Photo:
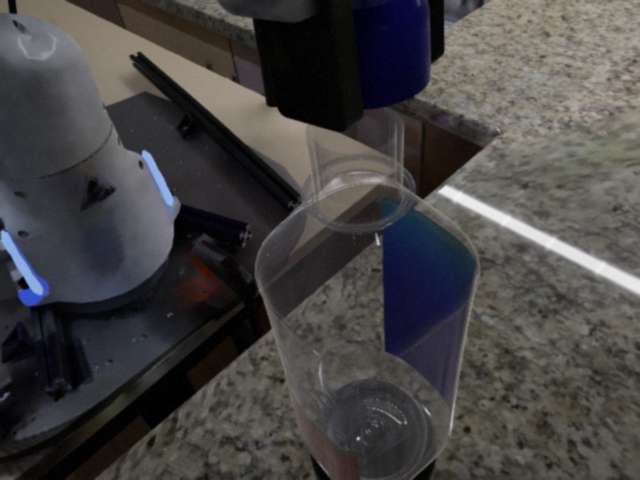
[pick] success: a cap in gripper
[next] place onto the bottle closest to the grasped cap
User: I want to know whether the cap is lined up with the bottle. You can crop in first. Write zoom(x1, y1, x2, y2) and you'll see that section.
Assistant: zoom(200, 0, 460, 260)
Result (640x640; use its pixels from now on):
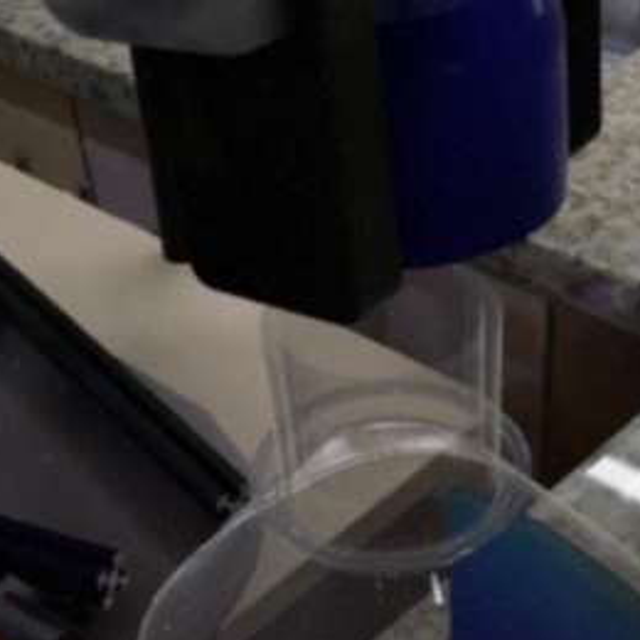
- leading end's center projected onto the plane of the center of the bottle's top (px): (416, 281)
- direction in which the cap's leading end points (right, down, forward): [0.12, 0.73, 0.67]
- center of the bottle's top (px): (379, 314)
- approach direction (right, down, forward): [0.09, 0.69, 0.71]
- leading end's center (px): (414, 196)
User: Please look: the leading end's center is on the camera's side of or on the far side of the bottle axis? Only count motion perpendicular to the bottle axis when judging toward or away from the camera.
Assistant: far side
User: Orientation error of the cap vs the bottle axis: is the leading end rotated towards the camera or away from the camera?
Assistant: towards
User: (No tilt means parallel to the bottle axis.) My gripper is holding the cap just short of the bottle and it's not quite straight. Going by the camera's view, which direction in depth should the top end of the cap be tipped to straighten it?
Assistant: Toward the camera
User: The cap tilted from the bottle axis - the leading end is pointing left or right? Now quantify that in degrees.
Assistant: right, 2.0 deg
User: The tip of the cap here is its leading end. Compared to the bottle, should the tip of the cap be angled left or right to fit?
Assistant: Left.
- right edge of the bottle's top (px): (503, 307)
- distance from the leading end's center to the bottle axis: 7 mm
